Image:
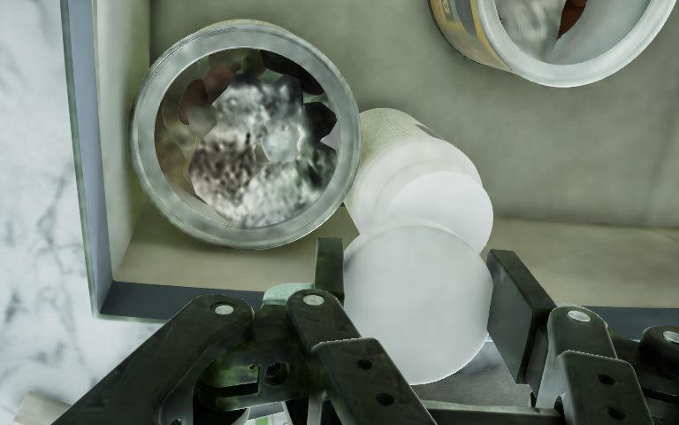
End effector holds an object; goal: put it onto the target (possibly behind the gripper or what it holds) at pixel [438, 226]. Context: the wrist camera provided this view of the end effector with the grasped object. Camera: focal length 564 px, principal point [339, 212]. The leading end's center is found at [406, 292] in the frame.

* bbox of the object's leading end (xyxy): [330, 217, 480, 363]
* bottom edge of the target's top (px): [435, 278]
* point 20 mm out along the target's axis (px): [459, 249]
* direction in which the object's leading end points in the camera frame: [-0.04, -0.15, 0.99]
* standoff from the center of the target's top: 27.5 mm
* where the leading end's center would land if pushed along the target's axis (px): [384, 255]
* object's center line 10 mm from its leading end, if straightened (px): [415, 308]

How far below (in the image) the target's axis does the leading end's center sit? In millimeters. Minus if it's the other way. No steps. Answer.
9.7

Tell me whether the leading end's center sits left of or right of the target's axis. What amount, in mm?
left, 19.3 mm

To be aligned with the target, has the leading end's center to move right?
yes

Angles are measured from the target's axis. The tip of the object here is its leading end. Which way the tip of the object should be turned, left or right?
It should be turned to the left.

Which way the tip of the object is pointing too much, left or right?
It points too much to the right.

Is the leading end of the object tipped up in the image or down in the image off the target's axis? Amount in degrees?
down, 12°
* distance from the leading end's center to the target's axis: 21.6 mm
